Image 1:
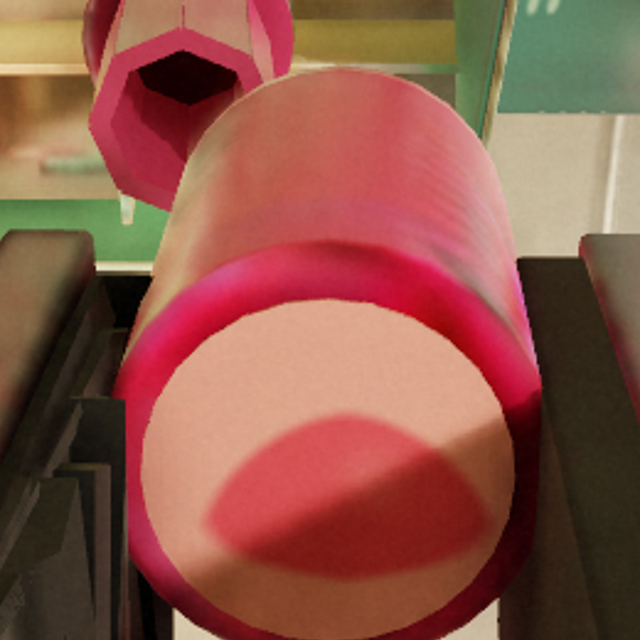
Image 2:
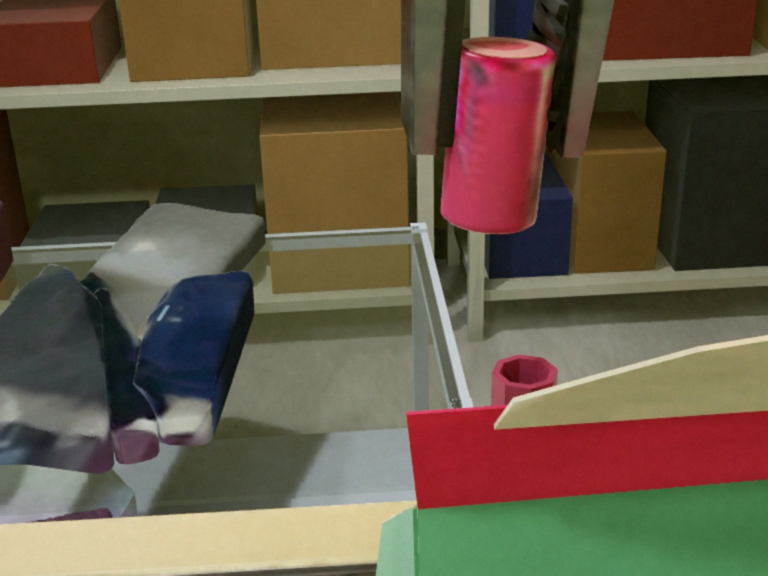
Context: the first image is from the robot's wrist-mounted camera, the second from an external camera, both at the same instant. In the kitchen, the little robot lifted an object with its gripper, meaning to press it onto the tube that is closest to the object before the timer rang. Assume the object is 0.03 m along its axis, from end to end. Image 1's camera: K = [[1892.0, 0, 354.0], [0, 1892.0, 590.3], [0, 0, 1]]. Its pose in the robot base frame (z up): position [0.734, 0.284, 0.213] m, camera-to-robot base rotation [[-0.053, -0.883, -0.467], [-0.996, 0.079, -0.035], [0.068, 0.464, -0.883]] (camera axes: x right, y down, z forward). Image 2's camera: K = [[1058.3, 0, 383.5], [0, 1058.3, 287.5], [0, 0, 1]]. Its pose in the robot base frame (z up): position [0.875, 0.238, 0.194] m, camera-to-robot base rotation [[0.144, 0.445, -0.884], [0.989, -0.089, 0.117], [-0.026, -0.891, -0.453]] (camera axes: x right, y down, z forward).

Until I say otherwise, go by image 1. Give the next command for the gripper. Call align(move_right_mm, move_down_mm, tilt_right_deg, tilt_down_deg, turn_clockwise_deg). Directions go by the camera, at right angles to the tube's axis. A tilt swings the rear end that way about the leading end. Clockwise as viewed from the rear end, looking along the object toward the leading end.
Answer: align(-8.4, 2.9, 4, 0, 0)
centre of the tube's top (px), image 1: (185, 124)
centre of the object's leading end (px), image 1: (340, 232)
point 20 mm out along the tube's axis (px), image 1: (181, 209)
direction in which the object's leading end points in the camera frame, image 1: [0.01, -0.47, 0.88]
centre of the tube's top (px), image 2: (524, 371)
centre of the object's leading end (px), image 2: (488, 216)
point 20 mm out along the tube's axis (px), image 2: (528, 279)
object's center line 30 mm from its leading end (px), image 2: (504, 47)
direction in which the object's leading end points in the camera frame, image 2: [-0.05, 0.89, 0.44]
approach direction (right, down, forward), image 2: [0.03, 0.89, 0.45]
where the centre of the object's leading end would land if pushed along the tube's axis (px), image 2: (484, 381)
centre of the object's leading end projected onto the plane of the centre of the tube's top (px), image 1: (308, 79)
